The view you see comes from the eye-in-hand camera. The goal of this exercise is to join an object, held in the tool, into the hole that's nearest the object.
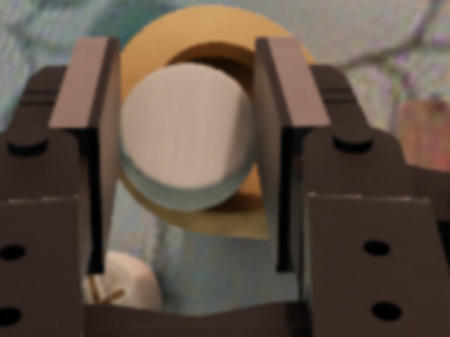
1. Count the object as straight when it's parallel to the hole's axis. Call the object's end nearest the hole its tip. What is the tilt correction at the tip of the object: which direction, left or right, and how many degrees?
Left, 8°

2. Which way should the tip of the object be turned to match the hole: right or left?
Left

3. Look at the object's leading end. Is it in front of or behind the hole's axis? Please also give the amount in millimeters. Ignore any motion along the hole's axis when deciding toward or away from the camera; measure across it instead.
in front, 12.5 mm

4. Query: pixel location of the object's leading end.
[188, 147]

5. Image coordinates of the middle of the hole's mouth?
[221, 102]

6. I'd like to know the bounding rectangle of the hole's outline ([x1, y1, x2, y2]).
[153, 41, 289, 169]

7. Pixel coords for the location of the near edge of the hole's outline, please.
[199, 164]

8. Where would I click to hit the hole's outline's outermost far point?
[242, 46]

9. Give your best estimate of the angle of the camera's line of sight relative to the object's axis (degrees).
22°

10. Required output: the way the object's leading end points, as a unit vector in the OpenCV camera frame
[-0.02, 0.54, 0.84]

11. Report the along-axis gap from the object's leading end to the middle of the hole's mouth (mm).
4.5 mm

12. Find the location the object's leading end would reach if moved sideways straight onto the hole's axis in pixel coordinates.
[225, 92]

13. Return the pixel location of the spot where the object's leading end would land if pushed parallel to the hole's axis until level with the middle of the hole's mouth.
[184, 156]
